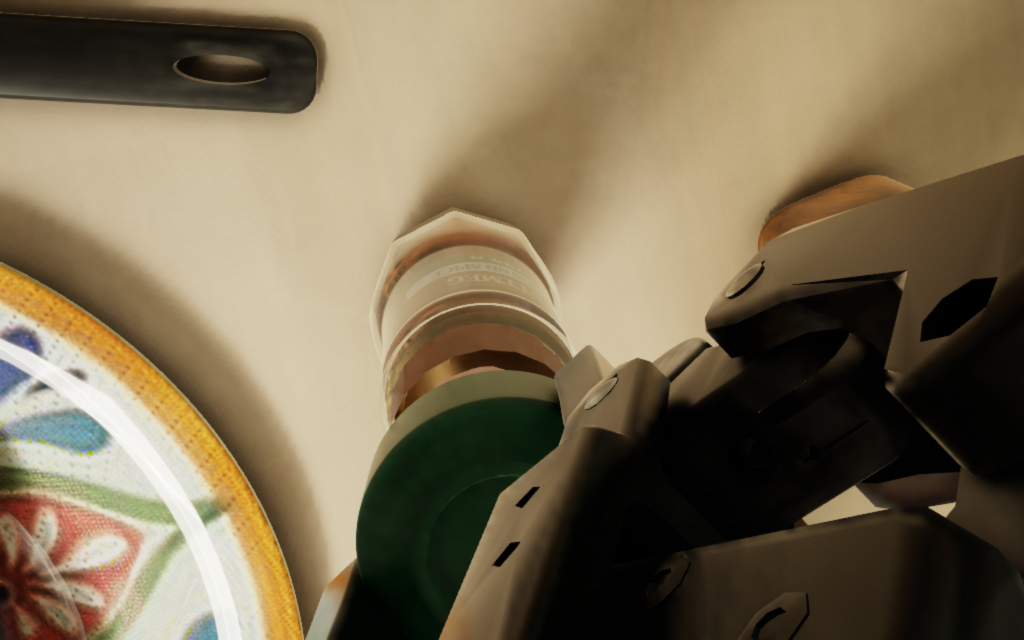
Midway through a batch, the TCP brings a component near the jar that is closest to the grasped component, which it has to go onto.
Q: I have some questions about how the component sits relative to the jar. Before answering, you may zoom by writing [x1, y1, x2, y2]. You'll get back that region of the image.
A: [230, 100, 770, 640]
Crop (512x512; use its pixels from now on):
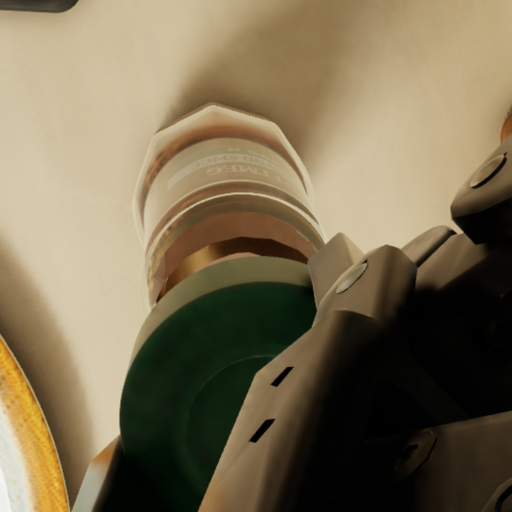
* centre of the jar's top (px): (244, 329)
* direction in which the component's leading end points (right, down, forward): [-0.06, -0.24, 0.97]
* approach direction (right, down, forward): [-0.09, -0.28, 0.96]
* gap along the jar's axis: 33 mm
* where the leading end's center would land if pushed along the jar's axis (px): (243, 303)
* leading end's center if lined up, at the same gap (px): (259, 408)

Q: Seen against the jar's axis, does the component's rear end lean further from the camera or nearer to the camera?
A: nearer

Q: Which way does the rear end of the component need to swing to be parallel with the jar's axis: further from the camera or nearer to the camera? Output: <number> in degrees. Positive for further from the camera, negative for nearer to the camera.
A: +2

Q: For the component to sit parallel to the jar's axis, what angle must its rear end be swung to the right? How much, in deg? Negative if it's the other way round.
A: +1

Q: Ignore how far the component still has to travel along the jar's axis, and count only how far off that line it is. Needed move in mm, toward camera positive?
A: -5 mm
